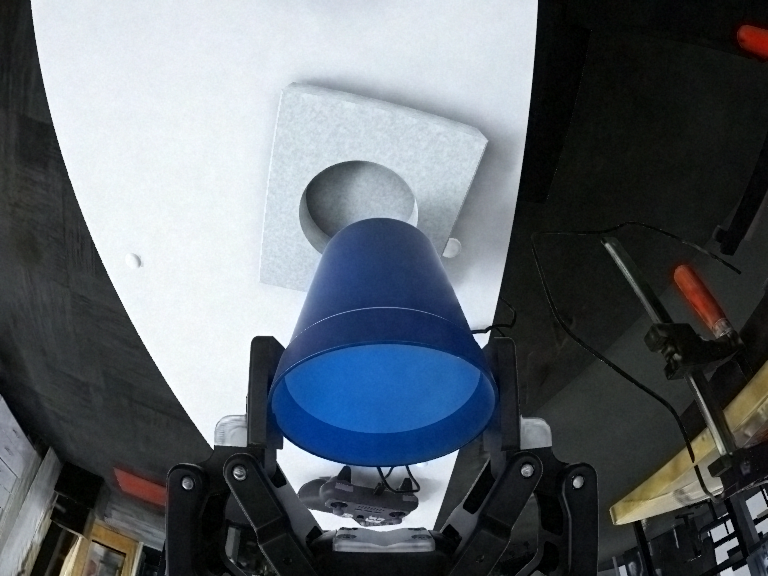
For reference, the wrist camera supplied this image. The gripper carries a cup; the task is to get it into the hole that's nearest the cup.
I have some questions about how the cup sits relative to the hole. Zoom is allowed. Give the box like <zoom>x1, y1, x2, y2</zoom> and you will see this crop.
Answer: <zoom>150, 106, 620, 576</zoom>
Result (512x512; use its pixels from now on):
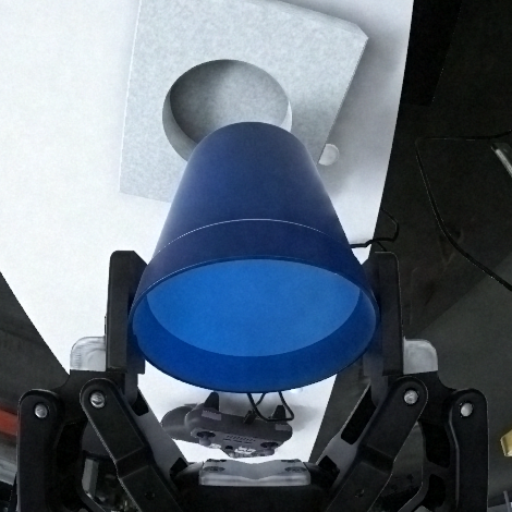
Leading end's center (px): [250, 175]
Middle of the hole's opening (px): [226, 121]
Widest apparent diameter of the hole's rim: 130 px
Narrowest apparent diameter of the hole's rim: 114 px
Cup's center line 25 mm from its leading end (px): [251, 212]
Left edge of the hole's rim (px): [162, 118]
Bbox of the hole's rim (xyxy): [162, 59, 291, 174]
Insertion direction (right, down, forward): [0.00, -0.62, 0.79]
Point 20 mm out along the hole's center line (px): [224, 142]
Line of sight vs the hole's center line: 28°
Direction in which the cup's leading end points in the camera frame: [-0.02, -0.63, 0.78]

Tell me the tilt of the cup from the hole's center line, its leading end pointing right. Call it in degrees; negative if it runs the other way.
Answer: -1

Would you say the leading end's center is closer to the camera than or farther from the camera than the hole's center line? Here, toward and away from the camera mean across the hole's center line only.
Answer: Farther

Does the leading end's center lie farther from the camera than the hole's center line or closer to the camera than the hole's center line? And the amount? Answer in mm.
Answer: 14.1 mm farther
